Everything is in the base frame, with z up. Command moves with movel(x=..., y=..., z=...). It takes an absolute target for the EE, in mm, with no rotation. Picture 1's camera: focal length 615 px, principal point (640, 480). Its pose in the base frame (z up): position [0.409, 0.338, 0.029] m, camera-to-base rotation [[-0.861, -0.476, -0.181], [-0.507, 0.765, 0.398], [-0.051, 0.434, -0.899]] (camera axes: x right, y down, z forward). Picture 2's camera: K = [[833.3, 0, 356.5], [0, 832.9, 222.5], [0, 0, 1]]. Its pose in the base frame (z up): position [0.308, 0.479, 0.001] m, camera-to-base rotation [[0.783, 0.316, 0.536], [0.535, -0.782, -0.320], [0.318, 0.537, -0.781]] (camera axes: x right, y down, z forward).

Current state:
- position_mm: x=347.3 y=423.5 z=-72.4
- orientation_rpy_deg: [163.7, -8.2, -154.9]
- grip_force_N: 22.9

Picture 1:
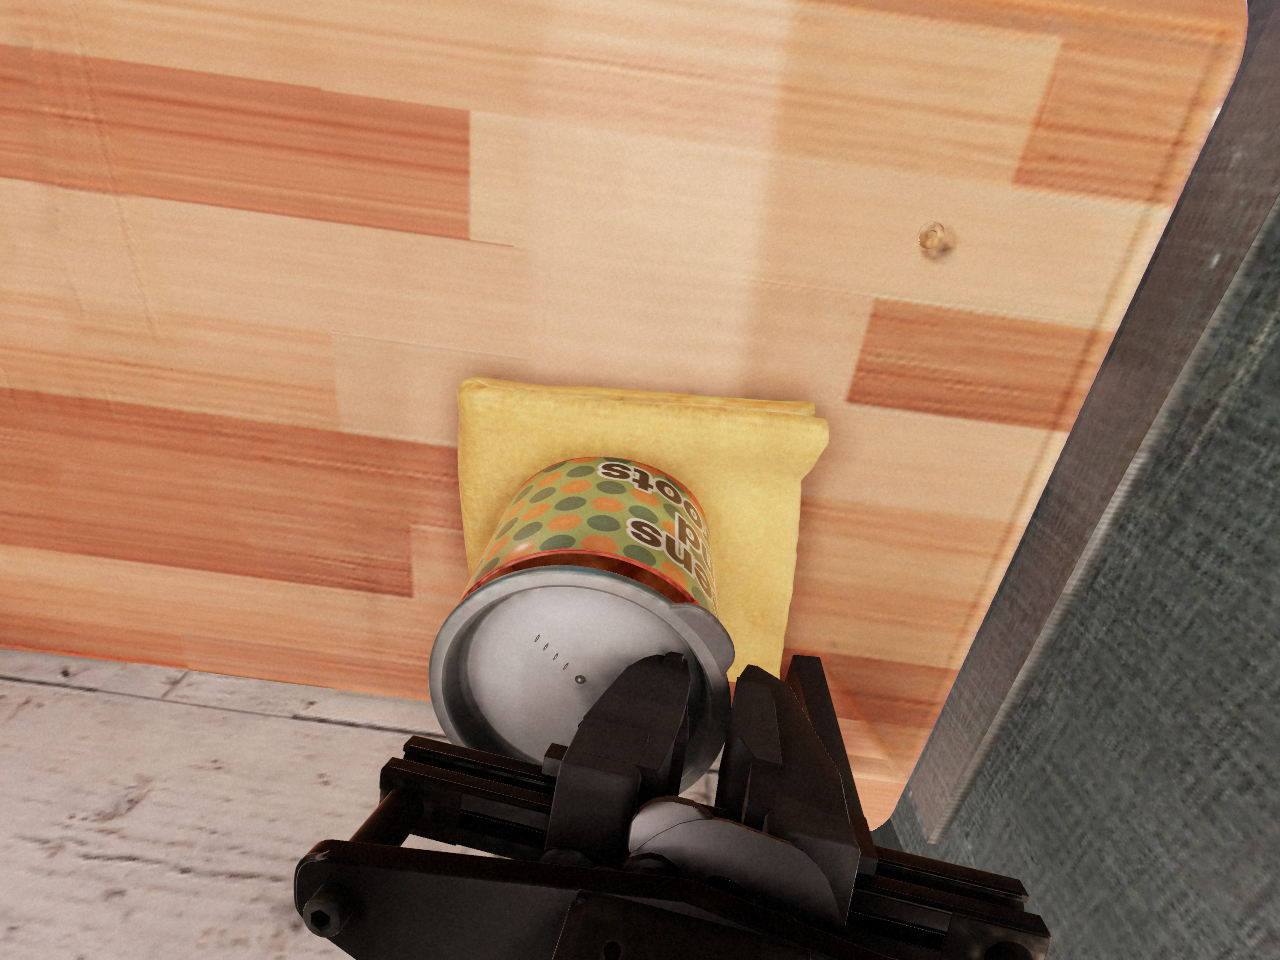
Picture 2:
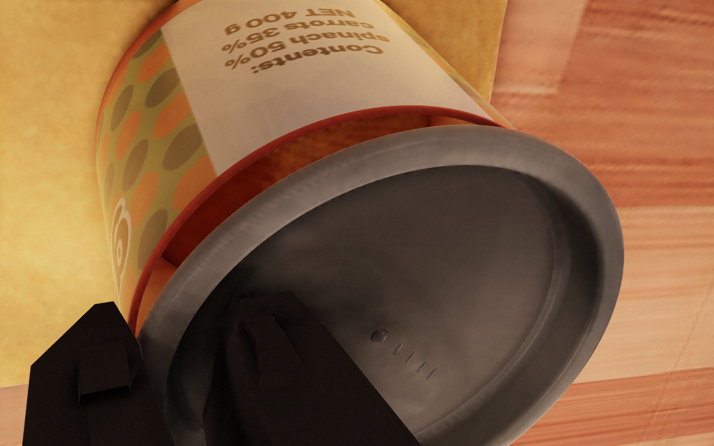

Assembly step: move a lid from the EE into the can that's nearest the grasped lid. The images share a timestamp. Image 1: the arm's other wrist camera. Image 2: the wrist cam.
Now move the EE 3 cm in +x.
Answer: movel(x=377.3, y=423.5, z=-72.4)
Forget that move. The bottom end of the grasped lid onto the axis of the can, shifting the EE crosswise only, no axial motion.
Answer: movel(x=348.2, y=422.1, z=-72.4)
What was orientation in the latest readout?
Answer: [163.7, -8.2, -154.9]
